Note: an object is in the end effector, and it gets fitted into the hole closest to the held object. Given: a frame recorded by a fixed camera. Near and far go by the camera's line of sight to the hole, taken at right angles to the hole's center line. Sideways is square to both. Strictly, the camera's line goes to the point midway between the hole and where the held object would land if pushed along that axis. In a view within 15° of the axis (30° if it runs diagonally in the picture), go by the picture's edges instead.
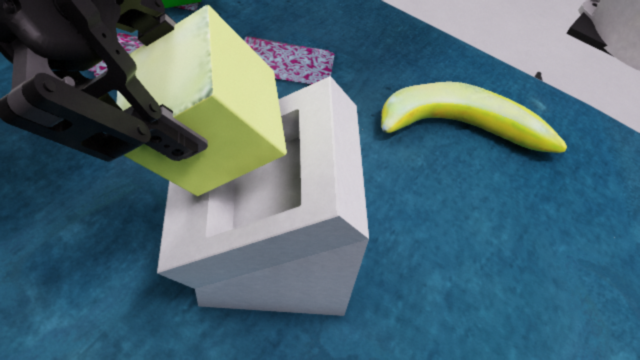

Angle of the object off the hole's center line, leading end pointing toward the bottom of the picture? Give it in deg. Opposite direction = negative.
-1
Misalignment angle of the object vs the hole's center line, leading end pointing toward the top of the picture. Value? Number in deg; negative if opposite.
+1
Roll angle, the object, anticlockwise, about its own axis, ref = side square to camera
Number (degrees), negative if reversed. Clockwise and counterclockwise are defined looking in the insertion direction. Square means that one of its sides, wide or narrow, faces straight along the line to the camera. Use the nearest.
-36
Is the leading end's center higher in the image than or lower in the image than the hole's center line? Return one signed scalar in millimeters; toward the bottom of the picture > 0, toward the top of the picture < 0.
-14
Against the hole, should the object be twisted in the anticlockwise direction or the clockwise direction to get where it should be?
clockwise
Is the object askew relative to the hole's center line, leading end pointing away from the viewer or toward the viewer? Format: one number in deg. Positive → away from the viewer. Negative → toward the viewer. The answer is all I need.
+3
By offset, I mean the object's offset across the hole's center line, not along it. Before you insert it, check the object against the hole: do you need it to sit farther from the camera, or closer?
Closer
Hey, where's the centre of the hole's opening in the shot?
[252, 172]
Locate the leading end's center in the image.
[237, 133]
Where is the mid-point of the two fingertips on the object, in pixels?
[193, 101]
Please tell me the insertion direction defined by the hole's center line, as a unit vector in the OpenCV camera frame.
[0.52, 0.44, 0.73]
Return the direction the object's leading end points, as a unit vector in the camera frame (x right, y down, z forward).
[0.49, 0.40, 0.77]
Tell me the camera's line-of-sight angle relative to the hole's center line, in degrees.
49°
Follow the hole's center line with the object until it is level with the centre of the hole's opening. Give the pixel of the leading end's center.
[245, 139]
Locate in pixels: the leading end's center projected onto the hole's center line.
[244, 166]
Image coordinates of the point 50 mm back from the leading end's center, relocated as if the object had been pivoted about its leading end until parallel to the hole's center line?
[183, 90]
